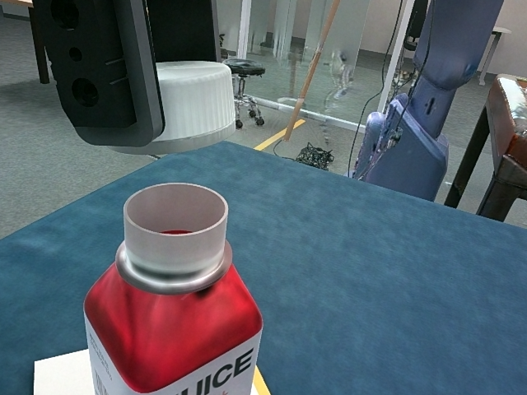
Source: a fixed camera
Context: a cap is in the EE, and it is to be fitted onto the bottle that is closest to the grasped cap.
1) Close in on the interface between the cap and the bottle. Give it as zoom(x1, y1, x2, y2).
zoom(60, 0, 300, 240)
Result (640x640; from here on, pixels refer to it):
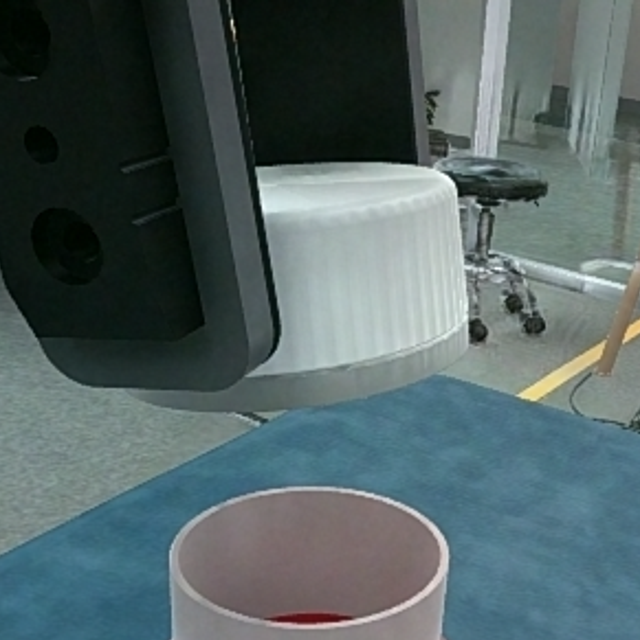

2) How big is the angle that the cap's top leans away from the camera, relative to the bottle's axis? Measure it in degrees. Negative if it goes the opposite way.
5.2

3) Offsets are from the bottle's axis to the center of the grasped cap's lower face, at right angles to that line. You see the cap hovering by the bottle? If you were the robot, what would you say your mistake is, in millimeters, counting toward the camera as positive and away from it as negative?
-6.2 mm

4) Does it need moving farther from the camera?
No.

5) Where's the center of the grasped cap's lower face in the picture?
(298, 355)

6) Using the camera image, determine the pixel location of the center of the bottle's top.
(313, 548)

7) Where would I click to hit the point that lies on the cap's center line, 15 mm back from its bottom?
(279, 228)

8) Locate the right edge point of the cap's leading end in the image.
(468, 337)

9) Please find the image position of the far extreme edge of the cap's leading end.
(302, 312)

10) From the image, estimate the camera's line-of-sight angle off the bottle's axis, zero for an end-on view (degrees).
58.0 degrees

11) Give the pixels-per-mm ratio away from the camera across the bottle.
4.1

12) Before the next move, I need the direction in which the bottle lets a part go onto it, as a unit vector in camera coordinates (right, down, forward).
[-0.12, 0.86, 0.50]

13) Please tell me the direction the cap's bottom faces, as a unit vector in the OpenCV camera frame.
[0.05, 0.89, 0.45]

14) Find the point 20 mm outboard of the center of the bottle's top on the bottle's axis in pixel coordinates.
(315, 405)

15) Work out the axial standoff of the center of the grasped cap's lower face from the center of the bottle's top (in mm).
23.7 mm

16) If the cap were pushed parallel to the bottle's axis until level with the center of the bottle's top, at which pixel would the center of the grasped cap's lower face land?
(298, 523)

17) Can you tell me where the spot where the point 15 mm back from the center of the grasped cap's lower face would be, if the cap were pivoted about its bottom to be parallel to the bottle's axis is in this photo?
(299, 231)
